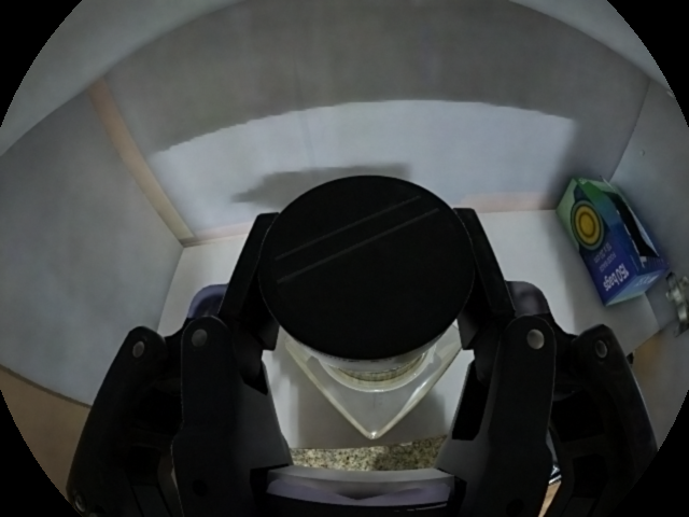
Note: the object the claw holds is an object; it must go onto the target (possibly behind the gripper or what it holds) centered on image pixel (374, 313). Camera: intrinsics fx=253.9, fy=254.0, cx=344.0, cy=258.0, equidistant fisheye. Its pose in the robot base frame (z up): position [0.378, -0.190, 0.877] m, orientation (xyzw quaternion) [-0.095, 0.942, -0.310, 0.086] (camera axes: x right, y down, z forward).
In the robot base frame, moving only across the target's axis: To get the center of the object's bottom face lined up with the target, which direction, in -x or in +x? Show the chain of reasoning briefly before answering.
Move right ≈ 2.3 mm, along [-0.98, -0.20, 0.00]
Move away from the camera ≈ -0.1 mm, along [0.20, -0.98, 0.00]
x: 2.3 × -0.98 + -0.1 × 0.2 = -2.3 mm
So: -x

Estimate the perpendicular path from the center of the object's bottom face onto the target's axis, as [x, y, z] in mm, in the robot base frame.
[-2.3, -0.4, 0.0]

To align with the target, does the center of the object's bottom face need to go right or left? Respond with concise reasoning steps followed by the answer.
Lower end at [367, 281], target at [374, 313]
Gap along the axis ≈ 23.6 mm
Pushed straight on, it lands at [368, 313]
Its miss has a component of 6.0 px left
Scale that way ≈ 2.61 px/mm
Offset = 6.0 / 2.61 = 2.3 mm
So: Right

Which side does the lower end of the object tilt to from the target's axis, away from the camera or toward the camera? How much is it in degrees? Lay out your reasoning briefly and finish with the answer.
If it were straight, the object would be seen about 32° from end-on
It's seen about 29° from end-on
Its tail end leans 32 - 29 = 3° toward the camera, so its lower end points away from the camera
So: Away, 3°

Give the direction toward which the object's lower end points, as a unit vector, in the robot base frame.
[0.01, -0.05, -1.00]
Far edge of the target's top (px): [373, 262]
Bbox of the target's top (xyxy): [312, 262, 437, 377]
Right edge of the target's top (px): [437, 310]
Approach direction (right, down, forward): [0.10, 0.60, 0.79]
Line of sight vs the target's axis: 24°
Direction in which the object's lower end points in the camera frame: [0.10, 0.55, 0.83]
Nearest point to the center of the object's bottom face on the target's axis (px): [374, 281]
